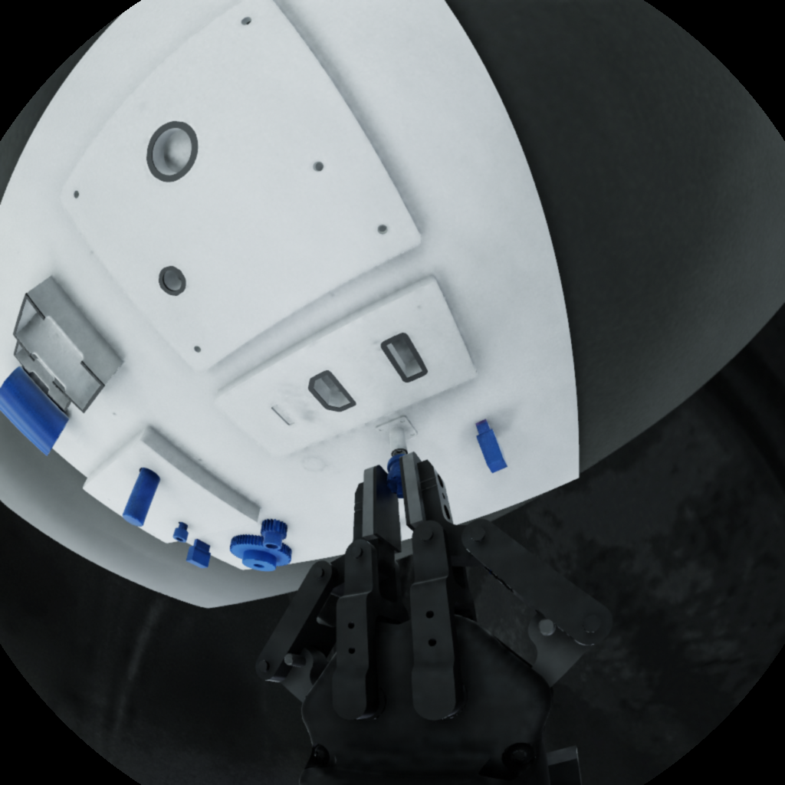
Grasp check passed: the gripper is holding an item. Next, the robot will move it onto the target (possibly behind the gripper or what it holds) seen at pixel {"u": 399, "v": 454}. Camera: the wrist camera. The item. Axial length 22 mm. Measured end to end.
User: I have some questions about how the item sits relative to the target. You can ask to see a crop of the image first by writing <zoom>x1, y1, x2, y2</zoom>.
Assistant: <zoom>350, 440, 450, 540</zoom>
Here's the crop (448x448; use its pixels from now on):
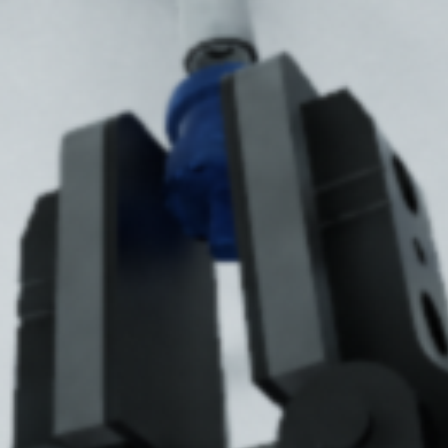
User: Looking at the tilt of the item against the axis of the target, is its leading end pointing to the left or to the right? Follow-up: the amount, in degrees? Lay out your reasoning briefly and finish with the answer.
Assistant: Leading end at [230, 109]
20 mm back along its center line: [227, 237]
If it were straight, that would be at [247, 262]
The difference has a component of 16.7 px to the left
At about 9.82 px/mm, that's 16.7 / 9.82 = 1.7 mm
Its back end leans asin(1.7 / 20) = 5° that way, so its leading end points to the right
So: 5° right
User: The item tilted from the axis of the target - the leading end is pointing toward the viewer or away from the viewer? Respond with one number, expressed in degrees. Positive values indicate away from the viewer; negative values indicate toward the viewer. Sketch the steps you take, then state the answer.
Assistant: Leading end at [230, 109]
20 mm back along its center line: [227, 237]
If it were straight, that would be at [247, 262]
The difference has a component of 22.7 px toward the viewer
At about 4.88 px/mm, that's 22.7 / 4.88 = 4.7 mm
Its back end leans asin(4.7 / 20) = 14° that way, so its leading end points away from the viewer
So: +14
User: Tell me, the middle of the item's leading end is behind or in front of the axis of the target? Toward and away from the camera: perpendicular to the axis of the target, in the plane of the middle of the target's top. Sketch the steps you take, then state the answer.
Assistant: Leading end at [230, 109], target at [221, 63]
Gap along the axis ≈ 4.2 mm
Pushed straight on, it lands at [226, 79]
Its miss has a component of 16.3 px away from the viewer
Scale that way ≈ 5.37 px/mm
Offset = 16.3 / 5.37 = 3.0 mm
So: behind
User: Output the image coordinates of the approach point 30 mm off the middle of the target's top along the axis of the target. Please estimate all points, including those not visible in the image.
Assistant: [247, 297]
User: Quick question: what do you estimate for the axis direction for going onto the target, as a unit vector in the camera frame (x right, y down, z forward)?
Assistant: [-0.07, -0.65, 0.75]
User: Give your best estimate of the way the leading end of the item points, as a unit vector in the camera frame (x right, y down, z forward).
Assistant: [0.03, -0.47, 0.88]
